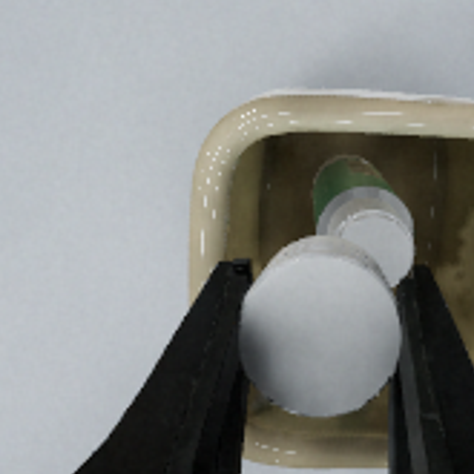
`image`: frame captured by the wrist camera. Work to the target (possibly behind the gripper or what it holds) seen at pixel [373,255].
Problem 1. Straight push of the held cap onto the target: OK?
No. Swing the held cap's rear end 8 degrees further from the camera, pivoting on its leading end. Move the held cap 12.2 mm to the right. Then guide it straight on.
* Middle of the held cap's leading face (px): (323, 300)
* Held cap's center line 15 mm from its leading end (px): (321, 320)
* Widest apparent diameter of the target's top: 80 px
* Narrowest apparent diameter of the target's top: 76 px
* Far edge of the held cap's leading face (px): (338, 363)
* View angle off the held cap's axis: 12 degrees
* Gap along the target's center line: 20.2 mm
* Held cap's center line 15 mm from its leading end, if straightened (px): (326, 331)
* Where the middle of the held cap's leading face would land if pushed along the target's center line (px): (320, 269)
